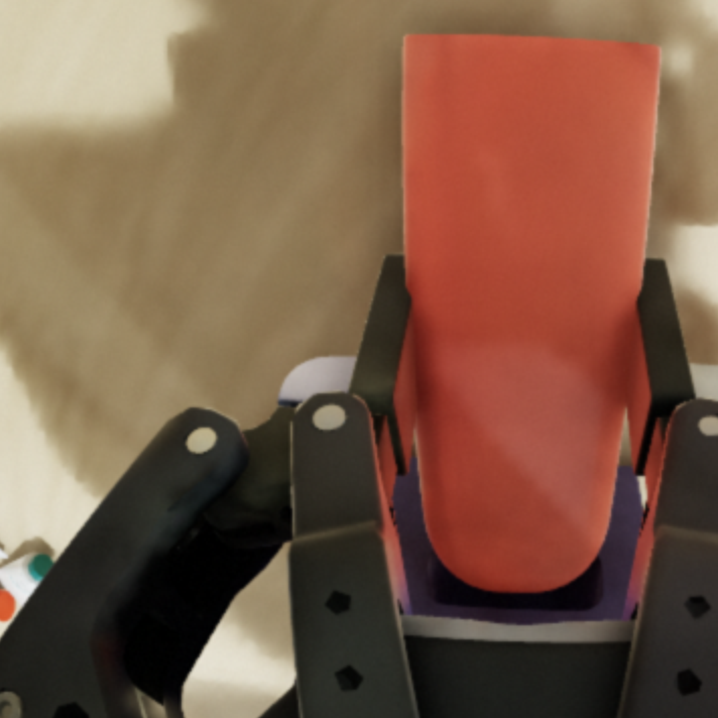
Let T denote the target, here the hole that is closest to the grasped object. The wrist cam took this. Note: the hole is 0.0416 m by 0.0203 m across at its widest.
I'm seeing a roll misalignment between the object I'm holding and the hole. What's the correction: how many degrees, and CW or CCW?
2° CW

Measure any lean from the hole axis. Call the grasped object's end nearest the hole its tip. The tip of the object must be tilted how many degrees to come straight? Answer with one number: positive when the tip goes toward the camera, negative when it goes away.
-7°

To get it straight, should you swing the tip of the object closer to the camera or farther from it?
farther
